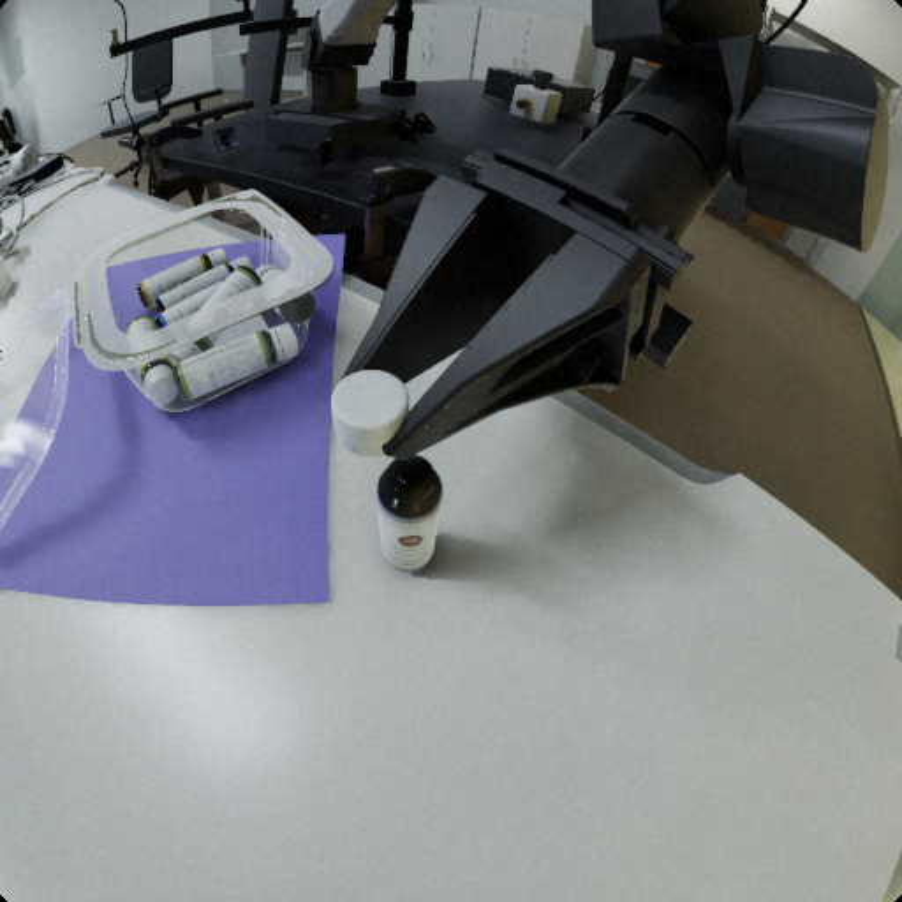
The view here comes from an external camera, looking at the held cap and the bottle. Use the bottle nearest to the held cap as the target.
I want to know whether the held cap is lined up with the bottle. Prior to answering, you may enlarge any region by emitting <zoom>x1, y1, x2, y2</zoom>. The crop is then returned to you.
<zoom>280, 340, 490, 550</zoom>
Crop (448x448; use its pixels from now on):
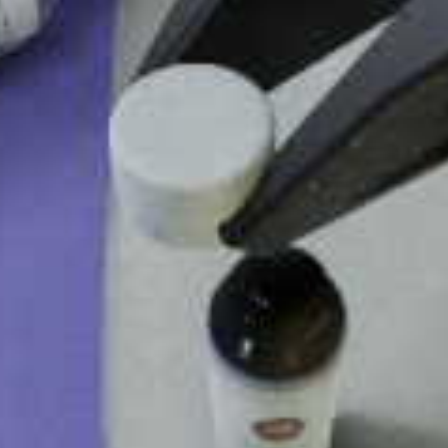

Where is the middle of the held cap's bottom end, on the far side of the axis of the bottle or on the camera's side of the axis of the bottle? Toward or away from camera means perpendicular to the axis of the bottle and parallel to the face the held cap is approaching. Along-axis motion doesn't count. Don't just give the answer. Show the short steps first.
Lower end at (195, 186), bottle at (279, 286)
Gap along the axis ≈ 23.8 mm
Pushed straight on, it lands at (202, 278)
Its miss has a component of 9.0 px away from the camera
Scale that way ≈ 5.45 px/mm
Offset = 9.0 / 5.45 = 1.7 mm
=> Far side

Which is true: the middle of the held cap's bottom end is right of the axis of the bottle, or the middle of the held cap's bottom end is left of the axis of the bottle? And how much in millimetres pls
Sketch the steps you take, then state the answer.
Lower end at (195, 186), bottle at (279, 286)
Gap along the axis ≈ 23.8 mm
Pushed straight on, it lands at (202, 278)
Its miss has a component of 76.6 px left
Scale that way ≈ 6.37 px/mm
Offset = 76.6 / 6.37 = 12.0 mm
=> 12.0 mm left

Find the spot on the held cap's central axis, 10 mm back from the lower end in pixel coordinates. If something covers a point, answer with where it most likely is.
(192, 138)

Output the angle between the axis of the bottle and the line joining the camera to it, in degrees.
31

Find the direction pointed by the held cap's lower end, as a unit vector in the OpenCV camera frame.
[-0.11, 0.56, 0.82]

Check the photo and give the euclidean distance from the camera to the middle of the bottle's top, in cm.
14.6 cm
